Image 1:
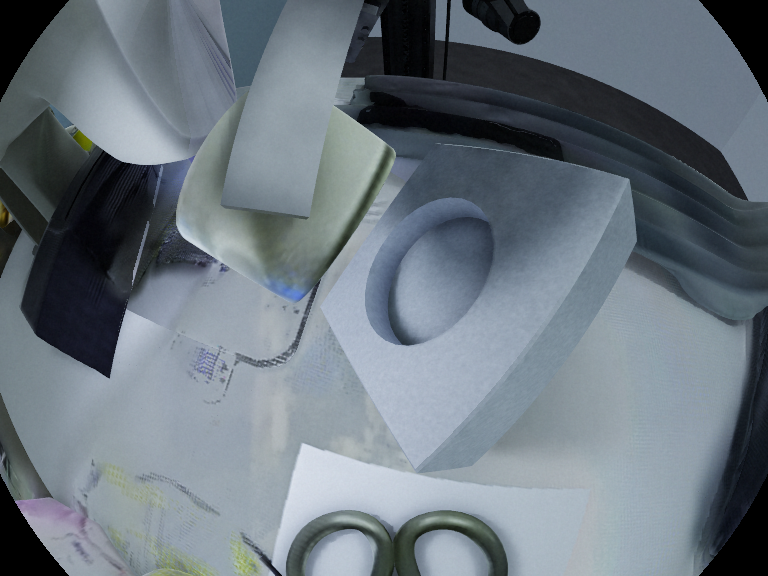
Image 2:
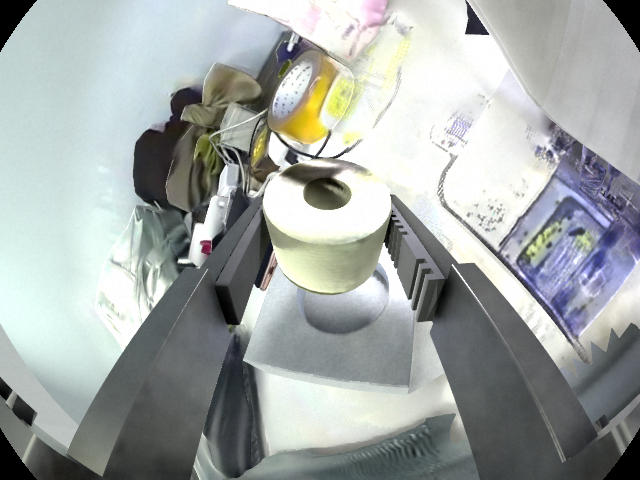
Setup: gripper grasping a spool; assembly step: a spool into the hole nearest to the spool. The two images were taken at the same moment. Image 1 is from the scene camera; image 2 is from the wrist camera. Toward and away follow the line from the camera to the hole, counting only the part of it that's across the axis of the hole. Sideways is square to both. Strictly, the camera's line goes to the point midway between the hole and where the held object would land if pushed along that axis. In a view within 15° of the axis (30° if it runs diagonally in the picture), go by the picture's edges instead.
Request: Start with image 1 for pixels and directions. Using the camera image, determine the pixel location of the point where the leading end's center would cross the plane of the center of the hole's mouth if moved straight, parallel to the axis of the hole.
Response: x=414, y=273

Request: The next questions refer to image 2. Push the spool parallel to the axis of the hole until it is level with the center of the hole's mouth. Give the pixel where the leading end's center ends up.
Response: x=342, y=283

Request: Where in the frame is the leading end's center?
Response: x=327, y=249

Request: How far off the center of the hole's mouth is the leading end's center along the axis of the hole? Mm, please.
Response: 26.8 mm

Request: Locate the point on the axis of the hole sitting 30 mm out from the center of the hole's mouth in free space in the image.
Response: x=324, y=250

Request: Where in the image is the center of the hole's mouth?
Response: x=341, y=288

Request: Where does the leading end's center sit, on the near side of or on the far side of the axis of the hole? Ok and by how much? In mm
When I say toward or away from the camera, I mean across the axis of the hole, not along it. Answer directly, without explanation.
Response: Far side, 2.6 mm

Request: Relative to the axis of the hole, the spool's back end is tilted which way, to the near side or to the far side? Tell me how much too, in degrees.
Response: Near side, 7.7°

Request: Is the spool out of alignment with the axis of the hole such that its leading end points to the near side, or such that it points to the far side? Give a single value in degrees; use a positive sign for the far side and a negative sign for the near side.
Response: +7.7

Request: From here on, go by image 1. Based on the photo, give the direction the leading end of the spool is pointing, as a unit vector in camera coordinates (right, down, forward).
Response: [0.79, 0.50, 0.37]

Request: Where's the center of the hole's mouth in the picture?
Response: x=420, y=265

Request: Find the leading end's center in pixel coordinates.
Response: x=340, y=224

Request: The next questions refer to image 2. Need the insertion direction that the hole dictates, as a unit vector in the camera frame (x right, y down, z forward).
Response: [0.28, 0.65, 0.71]

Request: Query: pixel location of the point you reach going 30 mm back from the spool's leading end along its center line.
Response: x=327, y=192

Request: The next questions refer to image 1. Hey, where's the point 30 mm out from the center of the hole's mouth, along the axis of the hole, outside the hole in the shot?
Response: x=337, y=207

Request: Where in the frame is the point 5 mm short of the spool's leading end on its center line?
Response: x=322, y=212

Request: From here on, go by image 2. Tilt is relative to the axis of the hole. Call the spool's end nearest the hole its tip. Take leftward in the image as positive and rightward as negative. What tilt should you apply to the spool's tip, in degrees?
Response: -13.3°

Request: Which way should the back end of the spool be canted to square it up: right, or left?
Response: It should be canted left.
